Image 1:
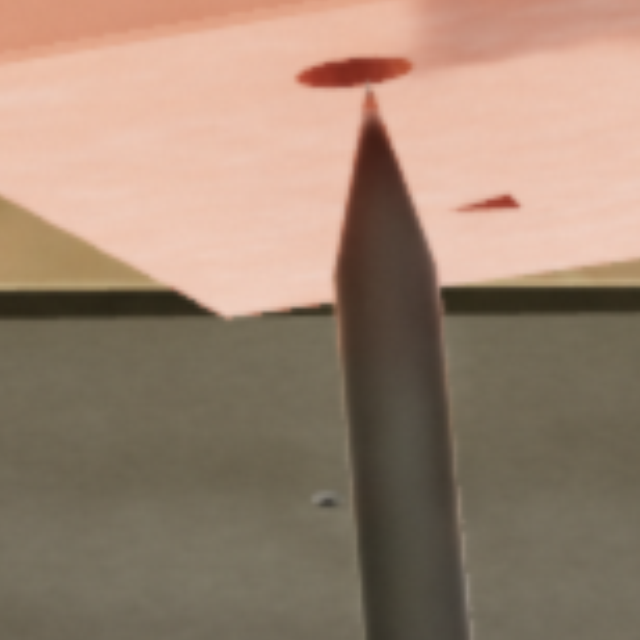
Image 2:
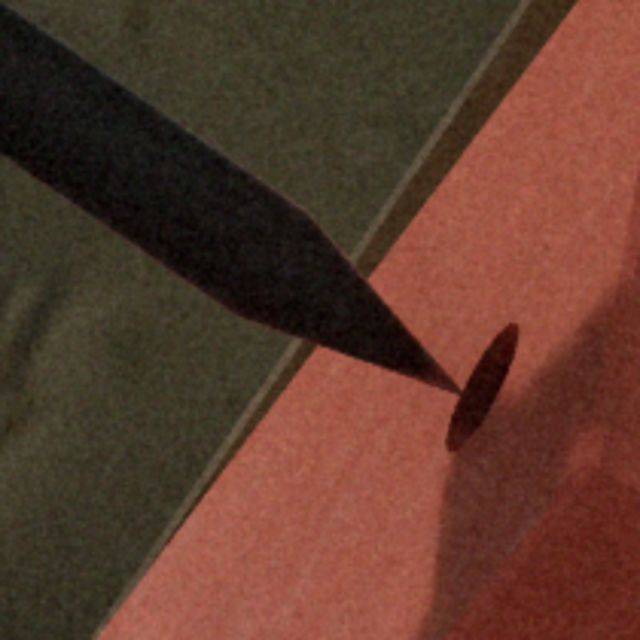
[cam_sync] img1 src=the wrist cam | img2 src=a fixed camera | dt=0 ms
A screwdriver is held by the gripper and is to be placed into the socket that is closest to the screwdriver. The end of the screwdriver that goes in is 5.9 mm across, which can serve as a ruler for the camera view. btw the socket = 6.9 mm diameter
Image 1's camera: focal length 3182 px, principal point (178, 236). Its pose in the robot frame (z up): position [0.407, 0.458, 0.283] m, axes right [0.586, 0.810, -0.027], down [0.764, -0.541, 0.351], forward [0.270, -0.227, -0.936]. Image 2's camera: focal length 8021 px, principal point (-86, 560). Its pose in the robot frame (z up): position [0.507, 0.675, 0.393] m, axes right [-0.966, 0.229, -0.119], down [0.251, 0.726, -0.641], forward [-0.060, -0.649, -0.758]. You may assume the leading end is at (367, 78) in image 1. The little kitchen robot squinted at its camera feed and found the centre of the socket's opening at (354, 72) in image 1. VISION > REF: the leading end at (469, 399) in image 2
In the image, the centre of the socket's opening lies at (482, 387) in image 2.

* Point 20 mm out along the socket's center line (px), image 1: (392, 412)
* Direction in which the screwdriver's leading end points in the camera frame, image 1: [-0.07, -0.93, 0.35]
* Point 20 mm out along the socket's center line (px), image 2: (113, 197)
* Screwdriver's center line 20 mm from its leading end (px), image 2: (134, 171)
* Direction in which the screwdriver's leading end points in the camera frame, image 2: [0.80, 0.53, 0.29]
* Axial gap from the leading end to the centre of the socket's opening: 0 mm
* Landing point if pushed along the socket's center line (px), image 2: (475, 402)
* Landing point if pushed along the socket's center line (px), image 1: (367, 72)

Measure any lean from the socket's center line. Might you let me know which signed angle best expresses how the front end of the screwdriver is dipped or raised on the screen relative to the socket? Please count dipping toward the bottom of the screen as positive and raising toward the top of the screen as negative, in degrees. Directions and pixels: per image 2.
+6.6°

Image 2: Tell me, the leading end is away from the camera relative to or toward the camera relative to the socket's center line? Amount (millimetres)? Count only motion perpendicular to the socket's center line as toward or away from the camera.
0 mm

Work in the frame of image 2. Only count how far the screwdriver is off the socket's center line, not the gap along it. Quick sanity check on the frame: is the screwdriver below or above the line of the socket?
Below

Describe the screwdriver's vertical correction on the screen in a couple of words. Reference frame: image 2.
Move it up

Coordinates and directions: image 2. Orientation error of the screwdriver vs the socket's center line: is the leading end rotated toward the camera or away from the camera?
Away

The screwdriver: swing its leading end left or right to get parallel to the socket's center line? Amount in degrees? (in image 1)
Left, 0.9 degrees
